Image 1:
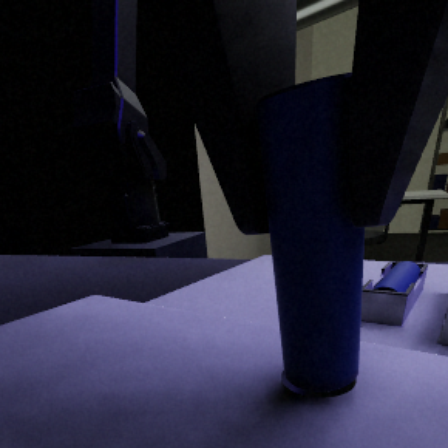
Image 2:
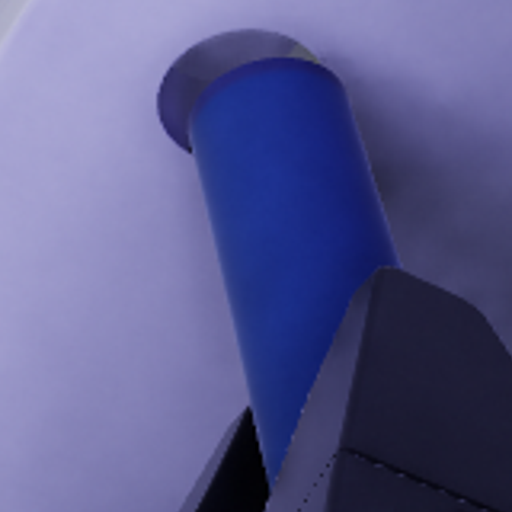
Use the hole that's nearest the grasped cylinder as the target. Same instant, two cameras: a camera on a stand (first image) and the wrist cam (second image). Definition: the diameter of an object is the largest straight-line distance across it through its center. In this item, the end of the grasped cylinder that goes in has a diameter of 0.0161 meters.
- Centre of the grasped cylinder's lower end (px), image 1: [320, 371]
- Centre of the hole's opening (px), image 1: [317, 376]
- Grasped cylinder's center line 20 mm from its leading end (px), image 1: [317, 285]
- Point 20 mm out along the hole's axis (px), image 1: [323, 292]
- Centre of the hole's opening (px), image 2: [243, 99]
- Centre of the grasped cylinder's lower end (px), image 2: [267, 114]
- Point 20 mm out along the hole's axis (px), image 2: [268, 236]
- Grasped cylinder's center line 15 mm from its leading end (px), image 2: [297, 226]
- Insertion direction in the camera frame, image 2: [-0.12, -0.65, 0.75]
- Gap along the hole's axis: 2.6 mm
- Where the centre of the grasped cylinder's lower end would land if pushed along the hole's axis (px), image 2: [264, 97]
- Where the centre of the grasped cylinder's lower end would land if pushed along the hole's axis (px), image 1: [319, 381]
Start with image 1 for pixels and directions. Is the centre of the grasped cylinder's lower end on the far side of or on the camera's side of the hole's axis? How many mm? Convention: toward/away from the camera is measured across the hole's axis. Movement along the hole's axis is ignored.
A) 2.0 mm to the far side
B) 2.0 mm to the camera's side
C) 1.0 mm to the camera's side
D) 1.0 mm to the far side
B
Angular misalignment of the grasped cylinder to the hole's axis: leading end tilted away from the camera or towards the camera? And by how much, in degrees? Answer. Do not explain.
5 degrees away
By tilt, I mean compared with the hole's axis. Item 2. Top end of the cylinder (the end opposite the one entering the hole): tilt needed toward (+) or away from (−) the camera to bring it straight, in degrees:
-5°
